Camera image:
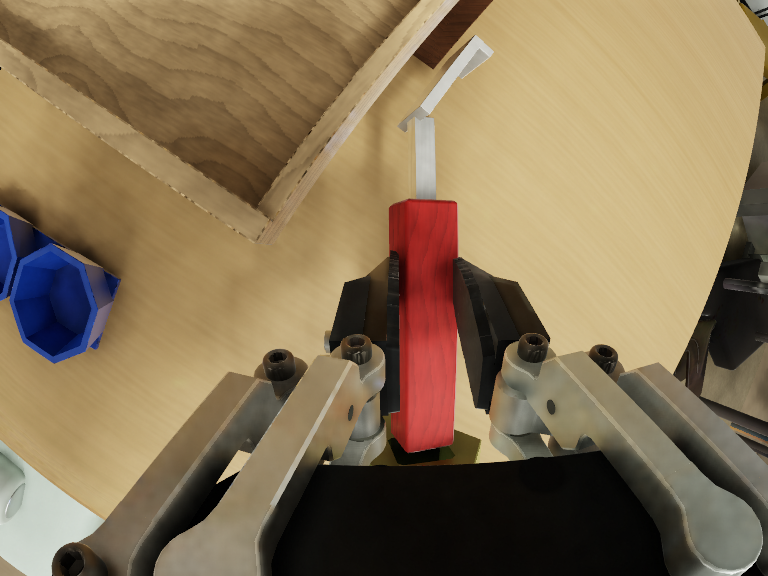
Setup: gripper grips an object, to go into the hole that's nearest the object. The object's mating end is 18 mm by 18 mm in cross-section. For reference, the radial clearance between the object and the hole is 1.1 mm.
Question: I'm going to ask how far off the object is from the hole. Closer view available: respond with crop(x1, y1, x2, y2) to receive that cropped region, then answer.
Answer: crop(300, 220, 610, 530)
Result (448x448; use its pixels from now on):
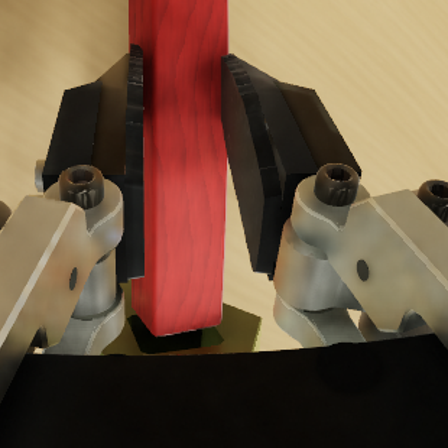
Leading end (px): [175, 318]
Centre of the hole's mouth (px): [173, 329]
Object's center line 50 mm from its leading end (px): [177, 116]
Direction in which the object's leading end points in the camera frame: [0.01, 1.00, 0.10]
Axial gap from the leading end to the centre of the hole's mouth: 2 mm
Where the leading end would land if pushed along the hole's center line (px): [175, 325]

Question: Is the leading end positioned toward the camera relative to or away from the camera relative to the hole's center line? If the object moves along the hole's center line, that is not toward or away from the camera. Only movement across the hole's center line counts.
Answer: Away

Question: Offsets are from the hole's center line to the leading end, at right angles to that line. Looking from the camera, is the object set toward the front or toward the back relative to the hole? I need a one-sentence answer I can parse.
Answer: It is set toward the back.

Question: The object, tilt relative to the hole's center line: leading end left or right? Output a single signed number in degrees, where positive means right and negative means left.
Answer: 0

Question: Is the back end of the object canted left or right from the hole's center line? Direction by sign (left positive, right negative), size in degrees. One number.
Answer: 0

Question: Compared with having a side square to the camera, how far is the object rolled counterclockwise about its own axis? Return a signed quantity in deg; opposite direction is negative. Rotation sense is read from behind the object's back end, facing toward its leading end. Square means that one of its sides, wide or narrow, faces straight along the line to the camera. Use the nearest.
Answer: +23

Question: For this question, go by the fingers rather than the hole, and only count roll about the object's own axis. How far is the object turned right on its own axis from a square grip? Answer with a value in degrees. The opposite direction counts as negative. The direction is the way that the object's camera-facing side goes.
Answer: +19

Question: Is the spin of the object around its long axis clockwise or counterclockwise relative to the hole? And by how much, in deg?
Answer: Counterclockwise, 7°

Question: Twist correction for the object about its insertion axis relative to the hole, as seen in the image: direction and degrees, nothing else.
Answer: clockwise 7°
